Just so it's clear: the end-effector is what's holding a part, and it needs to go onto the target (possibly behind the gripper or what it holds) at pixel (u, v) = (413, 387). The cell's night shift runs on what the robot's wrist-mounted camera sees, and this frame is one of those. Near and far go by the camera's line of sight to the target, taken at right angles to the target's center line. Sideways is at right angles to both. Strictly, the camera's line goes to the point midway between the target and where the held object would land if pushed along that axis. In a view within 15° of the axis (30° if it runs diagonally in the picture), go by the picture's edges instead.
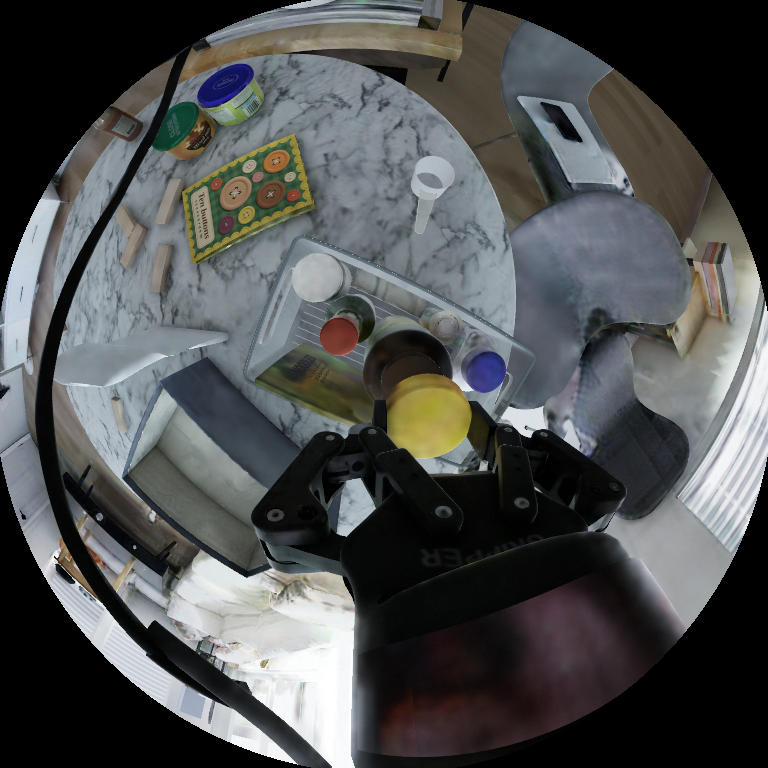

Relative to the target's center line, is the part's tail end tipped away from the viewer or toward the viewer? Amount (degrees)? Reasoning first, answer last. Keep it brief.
Leading end at (424,412)
10 mm back along its center line: (427,421)
If it were straight, that would be at (427,419)
The difference has a component of 1.9 px away from the viewer
At about 1.43 px/mm, that's 1.9 / 1.43 = 1.3 mm
Its tail end leans asin(1.3 / 10) = 7° that way, so its leading end points toward the viewer
Answer: away, 7°
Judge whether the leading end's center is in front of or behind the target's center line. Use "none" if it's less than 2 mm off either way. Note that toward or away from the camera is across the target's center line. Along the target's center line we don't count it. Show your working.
Leading end at (424,412), target at (413,387)
Gap along the axis ≈ 38.0 mm
Pushed straight on, it lands at (415,390)
Its miss has a component of 4.2 px away from the viewer
Scale that way ≈ 1.21 px/mm
Offset = 4.2 / 1.21 = 3.5 mm
Answer: behind
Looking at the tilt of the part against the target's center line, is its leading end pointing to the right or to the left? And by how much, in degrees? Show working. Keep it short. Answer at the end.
Leading end at (424,412)
10 mm back along its center line: (427,421)
If it were straight, that would be at (427,419)
The difference has a component of 1.1 px to the left
At about 1.66 px/mm, that's 1.1 / 1.66 = 0.7 mm
Its tail end leans asin(0.7 / 10) = 4° that way, so its leading end points to the right
Answer: right, 4°
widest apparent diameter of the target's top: 64 px
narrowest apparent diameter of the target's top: 59 px
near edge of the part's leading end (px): (409,376)
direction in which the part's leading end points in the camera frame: [-0.03, -0.47, 0.88]
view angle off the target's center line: 22°
